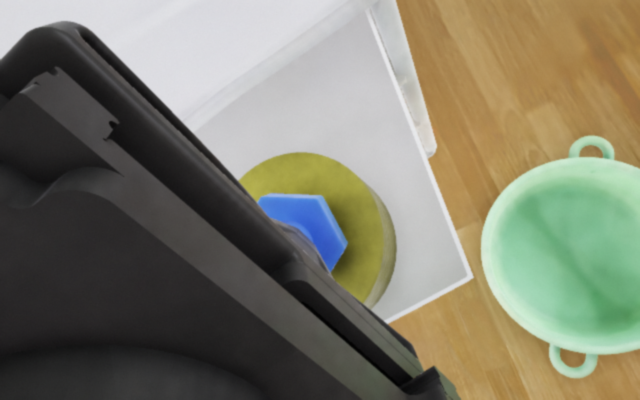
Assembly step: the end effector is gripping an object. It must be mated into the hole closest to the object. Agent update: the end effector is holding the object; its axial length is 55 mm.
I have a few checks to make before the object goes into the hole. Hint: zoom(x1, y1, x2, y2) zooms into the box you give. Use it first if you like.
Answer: zoom(200, 120, 450, 370)
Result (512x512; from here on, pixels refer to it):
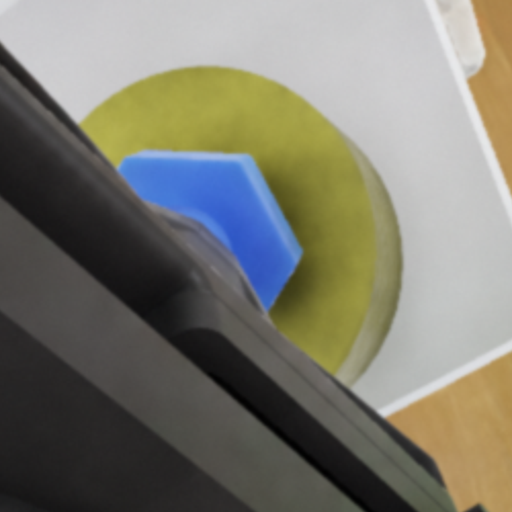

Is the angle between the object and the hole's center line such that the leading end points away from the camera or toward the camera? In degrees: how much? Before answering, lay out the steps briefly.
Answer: Leading end at (195, 245)
10 mm back along its center line: (184, 255)
If it were straight, that would be at (177, 241)
The difference has a component of 9.1 px toward the camera
At about 4.25 px/mm, that's 9.1 / 4.25 = 2.1 mm
Its rear end leans asin(2.1 / 10) = 12° that way, so its leading end points away from the camera
Answer: away, 12°

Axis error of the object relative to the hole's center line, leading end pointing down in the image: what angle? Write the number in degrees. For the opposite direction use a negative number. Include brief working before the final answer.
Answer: Leading end at (195, 245)
10 mm back along its center line: (184, 255)
If it were straight, that would be at (177, 241)
The difference has a component of 11.7 px down in the image
At about 4.68 px/mm, that's 11.7 / 4.68 = 2.5 mm
Its rear end leans asin(2.5 / 10) = 14° that way, so its leading end points up in the image
Answer: -14

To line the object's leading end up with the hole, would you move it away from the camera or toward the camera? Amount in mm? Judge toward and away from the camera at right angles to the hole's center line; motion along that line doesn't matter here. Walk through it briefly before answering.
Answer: Leading end at (195, 245), hole at (186, 250)
Gap along the axis ≈ 9.1 mm
Pushed straight in, it lands at (210, 249)
Its miss has a component of 23.1 px toward the camera
Scale that way ≈ 3.89 px/mm
Offset = 23.1 / 3.89 = 5.9 mm
Answer: away, 5.9 mm

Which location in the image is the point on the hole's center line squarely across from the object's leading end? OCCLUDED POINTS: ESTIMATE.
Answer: (170, 247)
